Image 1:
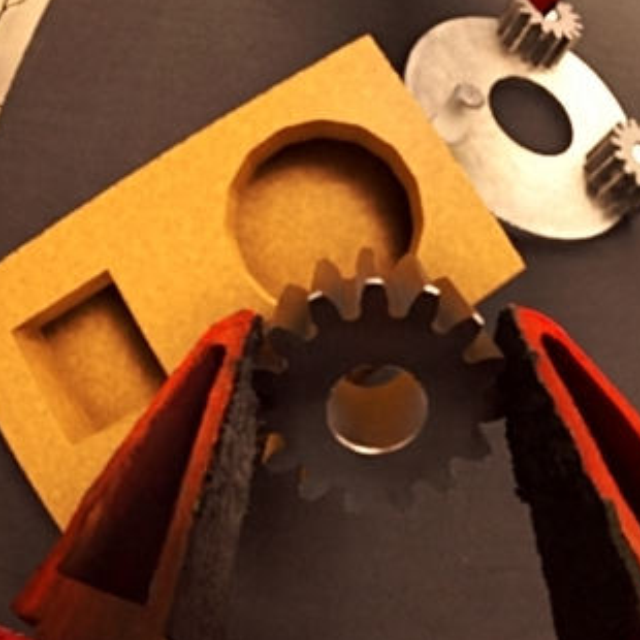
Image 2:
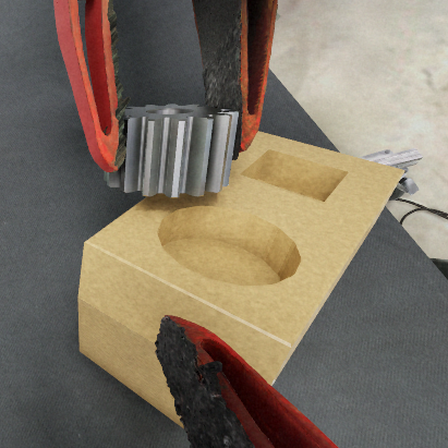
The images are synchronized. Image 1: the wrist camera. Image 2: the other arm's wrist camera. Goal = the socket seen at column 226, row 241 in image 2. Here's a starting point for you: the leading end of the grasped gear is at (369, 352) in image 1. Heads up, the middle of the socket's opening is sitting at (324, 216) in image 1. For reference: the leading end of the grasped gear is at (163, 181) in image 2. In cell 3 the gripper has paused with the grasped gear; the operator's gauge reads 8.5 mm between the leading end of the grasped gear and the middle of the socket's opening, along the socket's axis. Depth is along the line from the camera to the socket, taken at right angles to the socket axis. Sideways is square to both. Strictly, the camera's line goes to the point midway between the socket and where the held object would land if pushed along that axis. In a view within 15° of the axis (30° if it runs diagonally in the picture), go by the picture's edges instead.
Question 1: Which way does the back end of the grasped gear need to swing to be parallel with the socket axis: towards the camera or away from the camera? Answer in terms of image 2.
towards
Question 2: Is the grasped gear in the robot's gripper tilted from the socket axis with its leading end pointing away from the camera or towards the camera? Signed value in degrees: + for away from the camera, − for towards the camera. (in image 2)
-13
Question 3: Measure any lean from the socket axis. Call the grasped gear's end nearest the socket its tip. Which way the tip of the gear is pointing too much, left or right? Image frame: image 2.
It points too much to the right.
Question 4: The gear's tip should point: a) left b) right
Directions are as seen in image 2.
a
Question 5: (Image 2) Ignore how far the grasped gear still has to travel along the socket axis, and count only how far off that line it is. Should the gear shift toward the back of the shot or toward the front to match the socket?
Toward the front
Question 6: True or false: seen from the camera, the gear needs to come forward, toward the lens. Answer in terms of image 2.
True
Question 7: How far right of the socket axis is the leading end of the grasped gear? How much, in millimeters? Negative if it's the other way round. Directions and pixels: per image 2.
-24.7
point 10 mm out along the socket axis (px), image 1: (323, 209)
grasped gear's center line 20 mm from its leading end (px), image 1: (375, 396)
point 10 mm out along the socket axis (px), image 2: (234, 216)
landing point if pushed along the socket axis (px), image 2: (159, 201)
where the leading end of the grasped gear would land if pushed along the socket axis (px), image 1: (366, 347)
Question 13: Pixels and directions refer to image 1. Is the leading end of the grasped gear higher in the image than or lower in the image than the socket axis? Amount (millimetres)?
lower, 28.2 mm
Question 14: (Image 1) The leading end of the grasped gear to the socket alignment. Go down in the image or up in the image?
up
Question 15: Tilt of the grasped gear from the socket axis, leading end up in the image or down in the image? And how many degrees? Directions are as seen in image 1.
up, 15°
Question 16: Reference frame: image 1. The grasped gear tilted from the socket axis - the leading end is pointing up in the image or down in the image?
up
